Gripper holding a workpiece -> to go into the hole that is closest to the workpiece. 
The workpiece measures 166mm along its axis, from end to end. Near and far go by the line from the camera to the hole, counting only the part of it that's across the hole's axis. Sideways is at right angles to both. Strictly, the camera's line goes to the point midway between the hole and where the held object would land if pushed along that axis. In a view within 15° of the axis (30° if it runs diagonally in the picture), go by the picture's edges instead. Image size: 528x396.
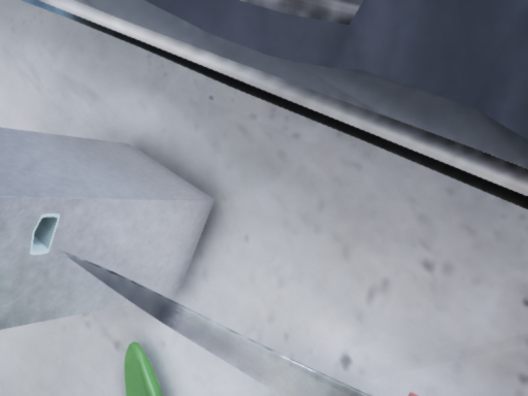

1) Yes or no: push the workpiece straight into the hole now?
No. Tilt the workpiece's tail end 12° down in the image and 15° closer to the camera, pivoting on its leading end. Then guide it straight in.
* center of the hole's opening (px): (43, 234)
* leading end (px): (61, 251)
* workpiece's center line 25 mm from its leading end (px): (155, 303)
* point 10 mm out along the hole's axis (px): (66, 256)
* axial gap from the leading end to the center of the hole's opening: 7.6 mm
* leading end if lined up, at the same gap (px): (60, 250)
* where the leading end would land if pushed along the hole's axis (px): (44, 234)
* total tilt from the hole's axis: 19°
